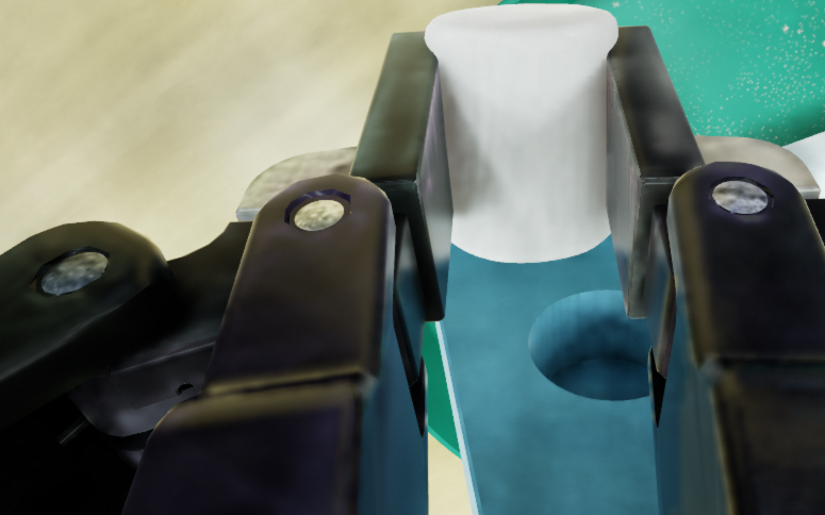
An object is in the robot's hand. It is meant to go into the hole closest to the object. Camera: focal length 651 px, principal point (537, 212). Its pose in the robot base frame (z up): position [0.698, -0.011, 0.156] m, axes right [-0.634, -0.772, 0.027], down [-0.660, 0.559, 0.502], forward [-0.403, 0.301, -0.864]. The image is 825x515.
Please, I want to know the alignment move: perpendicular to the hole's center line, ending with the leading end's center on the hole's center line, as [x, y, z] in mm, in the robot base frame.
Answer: [-8.6, -11.3, -7.6]
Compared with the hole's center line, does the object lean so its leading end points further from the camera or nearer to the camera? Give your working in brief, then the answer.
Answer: If it were straight, the object would be seen about 59° from end-on
It's seen about 64° from end-on
Its tail end leans 64 - 59 = 5° further from the camera, so its leading end points nearer to the camera
So: Nearer
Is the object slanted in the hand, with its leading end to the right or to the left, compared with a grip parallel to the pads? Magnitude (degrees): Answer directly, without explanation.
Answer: 0°
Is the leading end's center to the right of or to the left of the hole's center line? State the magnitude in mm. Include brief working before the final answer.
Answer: Leading end at (530, 225), hole at (609, 339)
Gap along the axis ≈ 31.1 mm
Pushed straight in, it lands at (537, 370)
Its miss has a component of 72.5 px to the left
Scale that way ≈ 5.32 px/mm
Offset = 72.5 / 5.32 = 13.6 mm
So: Left, 13.6 mm
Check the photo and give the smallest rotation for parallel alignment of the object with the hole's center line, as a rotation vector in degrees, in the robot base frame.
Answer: [-3, -4, 0]
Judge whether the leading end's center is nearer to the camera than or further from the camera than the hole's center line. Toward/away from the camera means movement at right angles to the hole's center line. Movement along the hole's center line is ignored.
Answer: Nearer
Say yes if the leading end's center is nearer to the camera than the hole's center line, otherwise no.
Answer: Yes
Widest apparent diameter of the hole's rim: 165 px
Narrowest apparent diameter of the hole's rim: 110 px
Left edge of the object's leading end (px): (444, 226)
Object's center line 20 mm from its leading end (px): (524, 102)
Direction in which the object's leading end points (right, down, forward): [0.04, 0.91, 0.42]
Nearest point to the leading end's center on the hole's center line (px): (613, 198)
